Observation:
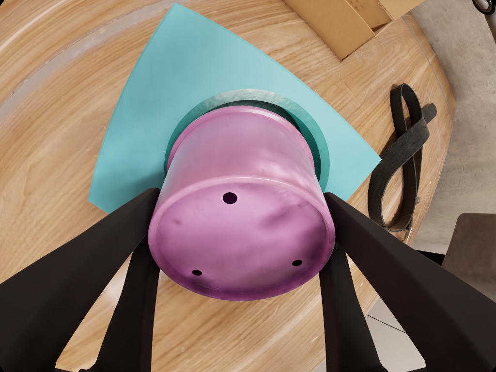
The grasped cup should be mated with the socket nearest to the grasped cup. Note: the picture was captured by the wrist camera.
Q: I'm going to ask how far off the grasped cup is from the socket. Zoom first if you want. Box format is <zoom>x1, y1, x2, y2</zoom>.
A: <zoom>120, 30, 420, 330</zoom>
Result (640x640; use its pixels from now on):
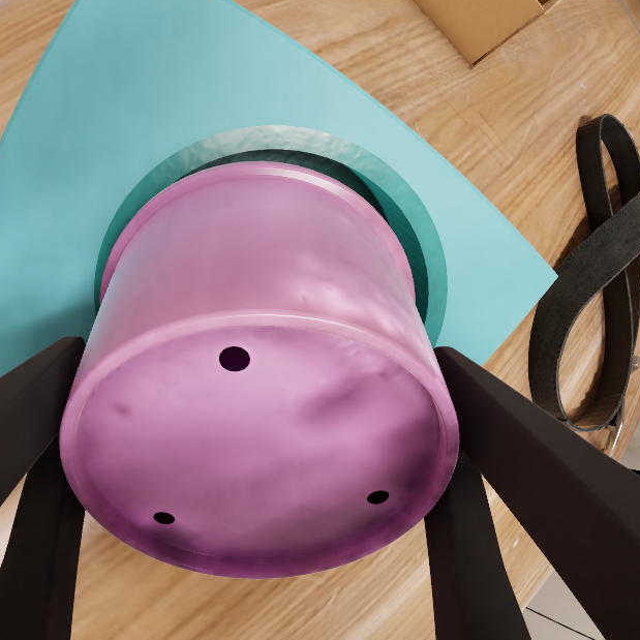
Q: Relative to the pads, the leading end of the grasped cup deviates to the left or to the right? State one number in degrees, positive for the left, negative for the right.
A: 0
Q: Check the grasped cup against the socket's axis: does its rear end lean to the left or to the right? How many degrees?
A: 1 degree left
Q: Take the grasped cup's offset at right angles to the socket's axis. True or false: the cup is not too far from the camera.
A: True
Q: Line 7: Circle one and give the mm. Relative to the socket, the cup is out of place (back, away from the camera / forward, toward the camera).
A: Forward, toward the camera, 1.4 mm
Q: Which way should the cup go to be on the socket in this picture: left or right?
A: right
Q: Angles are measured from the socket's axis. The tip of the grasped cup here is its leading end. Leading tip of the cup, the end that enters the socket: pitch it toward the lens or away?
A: Away
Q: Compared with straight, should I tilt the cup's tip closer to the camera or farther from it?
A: Farther from the camera.
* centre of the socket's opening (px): (273, 314)
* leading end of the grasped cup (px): (257, 317)
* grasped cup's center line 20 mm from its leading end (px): (258, 383)
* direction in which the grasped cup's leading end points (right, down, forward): [-0.03, -0.53, 0.84]
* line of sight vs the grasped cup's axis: 30 degrees
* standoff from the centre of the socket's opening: 3.9 mm
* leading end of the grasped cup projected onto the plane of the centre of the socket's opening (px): (257, 309)
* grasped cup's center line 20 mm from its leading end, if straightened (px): (259, 374)
